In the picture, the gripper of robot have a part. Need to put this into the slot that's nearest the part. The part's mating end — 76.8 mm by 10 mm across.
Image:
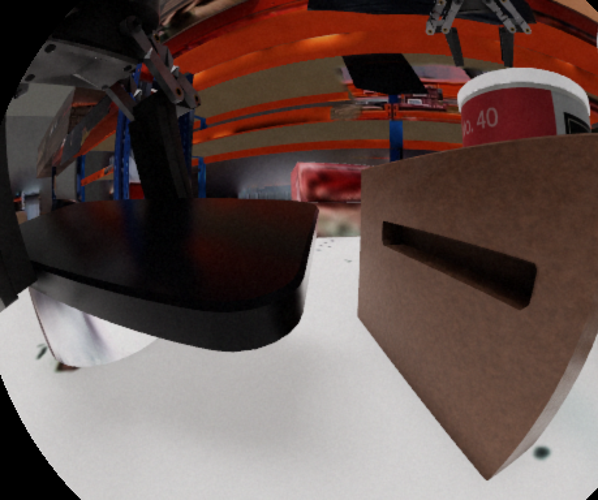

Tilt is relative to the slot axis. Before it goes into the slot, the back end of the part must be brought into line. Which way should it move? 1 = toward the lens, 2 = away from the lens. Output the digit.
1
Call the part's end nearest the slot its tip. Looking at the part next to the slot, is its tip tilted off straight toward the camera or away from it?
Its tip is tilted off toward the camera.
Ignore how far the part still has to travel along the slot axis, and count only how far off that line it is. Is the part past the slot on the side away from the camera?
No
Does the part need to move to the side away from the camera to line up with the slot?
Yes
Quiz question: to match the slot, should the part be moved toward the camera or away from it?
Away from it
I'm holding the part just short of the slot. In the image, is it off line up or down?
up
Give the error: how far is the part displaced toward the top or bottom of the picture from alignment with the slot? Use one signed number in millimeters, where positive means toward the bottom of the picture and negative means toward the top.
-4 mm
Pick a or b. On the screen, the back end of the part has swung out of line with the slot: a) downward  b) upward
b
